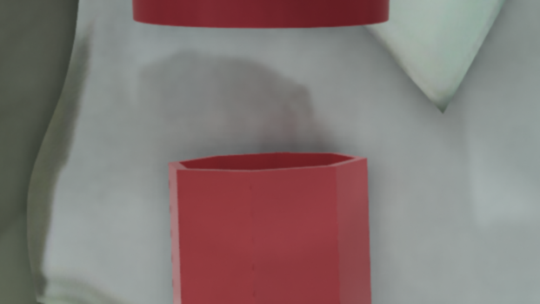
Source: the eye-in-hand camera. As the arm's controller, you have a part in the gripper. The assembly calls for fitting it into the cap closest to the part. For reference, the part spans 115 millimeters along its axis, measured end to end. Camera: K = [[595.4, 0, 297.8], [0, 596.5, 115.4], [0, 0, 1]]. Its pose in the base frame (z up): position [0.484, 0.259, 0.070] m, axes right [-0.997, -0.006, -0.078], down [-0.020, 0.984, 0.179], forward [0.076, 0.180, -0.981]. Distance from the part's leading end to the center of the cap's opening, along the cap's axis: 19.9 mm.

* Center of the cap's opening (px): (262, 18)
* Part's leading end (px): (266, 160)
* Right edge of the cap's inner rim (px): (379, 18)
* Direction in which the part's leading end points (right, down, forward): [-0.03, -1.00, -0.02]
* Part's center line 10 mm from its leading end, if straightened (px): (266, 225)
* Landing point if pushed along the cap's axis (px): (264, 18)
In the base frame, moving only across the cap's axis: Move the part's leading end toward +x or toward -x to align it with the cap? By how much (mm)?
0.3 mm +x
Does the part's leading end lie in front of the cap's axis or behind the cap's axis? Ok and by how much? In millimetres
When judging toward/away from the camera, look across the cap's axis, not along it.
0.1 mm in front
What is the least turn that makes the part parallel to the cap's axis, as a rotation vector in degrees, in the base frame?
[-11, 0, -3]
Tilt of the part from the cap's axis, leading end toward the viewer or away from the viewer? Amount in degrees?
12 degrees away
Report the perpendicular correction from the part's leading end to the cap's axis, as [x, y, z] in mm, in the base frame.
[0.3, 0.0, 0.0]
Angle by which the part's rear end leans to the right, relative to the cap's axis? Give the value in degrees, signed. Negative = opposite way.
1
